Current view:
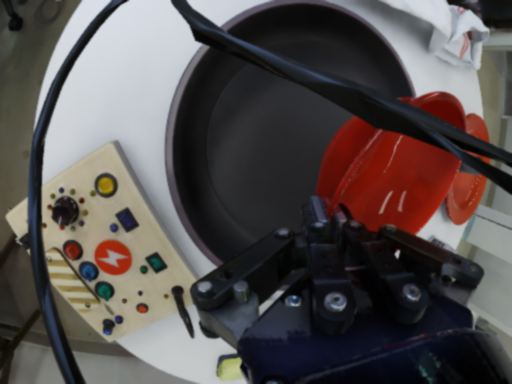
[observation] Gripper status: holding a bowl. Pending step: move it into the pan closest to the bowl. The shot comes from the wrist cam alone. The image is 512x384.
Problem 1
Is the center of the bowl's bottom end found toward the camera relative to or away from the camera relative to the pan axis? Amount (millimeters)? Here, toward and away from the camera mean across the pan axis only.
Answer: Away, 4.2 mm

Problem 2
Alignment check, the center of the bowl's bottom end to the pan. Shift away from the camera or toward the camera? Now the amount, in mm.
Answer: Toward, 4.2 mm

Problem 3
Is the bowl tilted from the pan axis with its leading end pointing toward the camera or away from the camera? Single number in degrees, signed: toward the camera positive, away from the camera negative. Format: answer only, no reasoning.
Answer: 7

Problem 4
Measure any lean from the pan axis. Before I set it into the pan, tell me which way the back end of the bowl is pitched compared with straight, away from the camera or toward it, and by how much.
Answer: Away from the camera by 7°

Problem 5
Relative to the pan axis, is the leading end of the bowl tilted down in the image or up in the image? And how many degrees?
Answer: Up, 19°

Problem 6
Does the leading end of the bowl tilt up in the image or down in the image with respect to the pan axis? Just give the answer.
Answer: Up
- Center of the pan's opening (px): (334, 153)
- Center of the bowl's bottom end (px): (363, 160)
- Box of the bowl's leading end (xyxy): [318, 109, 399, 204]
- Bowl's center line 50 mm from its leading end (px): (404, 192)
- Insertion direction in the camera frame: [-0.34, -0.26, 0.90]
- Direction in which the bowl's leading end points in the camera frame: [-0.37, -0.56, 0.74]
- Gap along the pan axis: 38.2 mm
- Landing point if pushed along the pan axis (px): (337, 154)
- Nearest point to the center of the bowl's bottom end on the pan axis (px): (360, 159)
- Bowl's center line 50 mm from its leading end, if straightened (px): (408, 172)
